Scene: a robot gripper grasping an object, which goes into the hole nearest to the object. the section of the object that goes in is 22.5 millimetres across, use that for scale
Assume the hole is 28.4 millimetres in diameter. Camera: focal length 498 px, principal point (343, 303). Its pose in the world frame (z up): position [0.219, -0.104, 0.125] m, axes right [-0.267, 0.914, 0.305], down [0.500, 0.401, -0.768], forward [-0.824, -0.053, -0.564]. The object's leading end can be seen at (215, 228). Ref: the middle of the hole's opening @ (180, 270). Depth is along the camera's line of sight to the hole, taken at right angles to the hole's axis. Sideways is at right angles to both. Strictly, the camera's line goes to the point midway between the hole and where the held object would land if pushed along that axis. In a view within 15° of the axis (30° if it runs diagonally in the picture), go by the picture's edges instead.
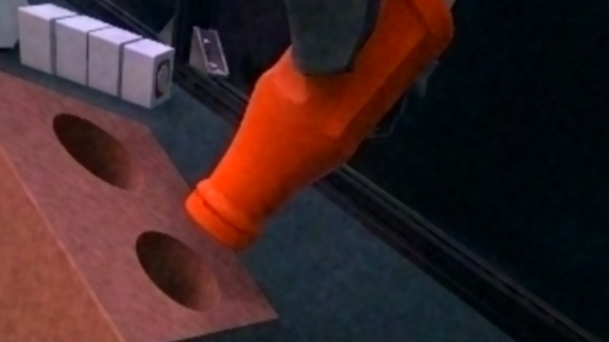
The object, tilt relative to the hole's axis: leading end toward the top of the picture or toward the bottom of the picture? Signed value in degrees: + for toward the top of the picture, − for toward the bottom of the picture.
-6

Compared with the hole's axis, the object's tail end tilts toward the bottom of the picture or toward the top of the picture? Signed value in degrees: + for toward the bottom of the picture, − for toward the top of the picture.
-6

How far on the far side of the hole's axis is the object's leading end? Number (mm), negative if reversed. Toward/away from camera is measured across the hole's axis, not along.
-0.7

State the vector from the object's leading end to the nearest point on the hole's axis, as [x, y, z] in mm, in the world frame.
[-0.8, 1.4, -1.0]

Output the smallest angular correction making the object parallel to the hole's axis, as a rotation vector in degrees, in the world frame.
[-6, 7, -5]

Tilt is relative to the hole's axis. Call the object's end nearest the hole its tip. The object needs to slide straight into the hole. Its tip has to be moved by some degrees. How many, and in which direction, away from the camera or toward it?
9 degrees, away from the camera.

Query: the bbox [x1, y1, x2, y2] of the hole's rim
[135, 231, 220, 311]

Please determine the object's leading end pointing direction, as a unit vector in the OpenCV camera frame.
[-0.67, 0.71, 0.19]

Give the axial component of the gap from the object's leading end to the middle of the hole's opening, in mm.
16.9 mm

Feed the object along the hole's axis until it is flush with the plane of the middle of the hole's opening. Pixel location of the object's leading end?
(174, 267)
